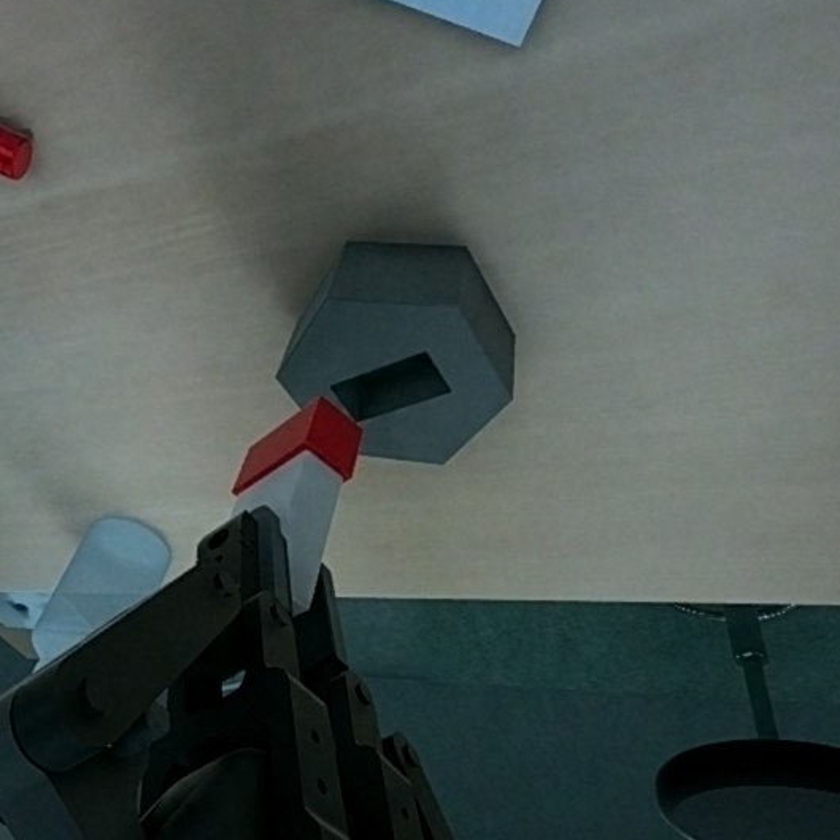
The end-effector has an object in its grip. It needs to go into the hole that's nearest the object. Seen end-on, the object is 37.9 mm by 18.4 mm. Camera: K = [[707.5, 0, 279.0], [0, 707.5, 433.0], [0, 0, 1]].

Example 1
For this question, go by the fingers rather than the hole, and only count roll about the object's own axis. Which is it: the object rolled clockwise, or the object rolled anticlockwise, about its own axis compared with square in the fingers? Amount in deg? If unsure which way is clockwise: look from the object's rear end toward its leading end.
12 degrees anticlockwise
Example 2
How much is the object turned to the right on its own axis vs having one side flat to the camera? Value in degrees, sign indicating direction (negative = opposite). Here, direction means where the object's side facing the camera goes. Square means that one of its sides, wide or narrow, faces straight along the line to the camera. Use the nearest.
28
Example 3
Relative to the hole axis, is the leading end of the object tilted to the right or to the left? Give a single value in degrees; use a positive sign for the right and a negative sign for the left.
0
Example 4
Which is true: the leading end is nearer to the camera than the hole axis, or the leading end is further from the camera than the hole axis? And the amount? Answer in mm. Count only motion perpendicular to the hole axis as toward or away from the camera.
1 mm nearer
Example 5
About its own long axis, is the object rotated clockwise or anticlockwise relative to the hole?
Anticlockwise
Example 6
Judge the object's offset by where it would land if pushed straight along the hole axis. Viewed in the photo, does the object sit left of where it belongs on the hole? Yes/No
Yes
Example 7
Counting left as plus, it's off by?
23 mm
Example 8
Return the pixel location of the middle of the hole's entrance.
(389, 389)
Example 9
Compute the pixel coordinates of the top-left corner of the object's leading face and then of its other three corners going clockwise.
(248, 447), (322, 393), (365, 429), (289, 477)
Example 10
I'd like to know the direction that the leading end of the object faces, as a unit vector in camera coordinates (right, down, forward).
[0.25, -0.68, 0.69]
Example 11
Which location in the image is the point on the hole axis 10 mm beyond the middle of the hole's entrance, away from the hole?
(384, 407)
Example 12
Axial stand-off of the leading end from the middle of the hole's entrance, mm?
35 mm
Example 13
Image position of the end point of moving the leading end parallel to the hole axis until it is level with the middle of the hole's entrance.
(326, 370)
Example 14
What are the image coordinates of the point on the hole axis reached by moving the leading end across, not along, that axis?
(373, 459)
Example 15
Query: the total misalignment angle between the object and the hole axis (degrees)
1
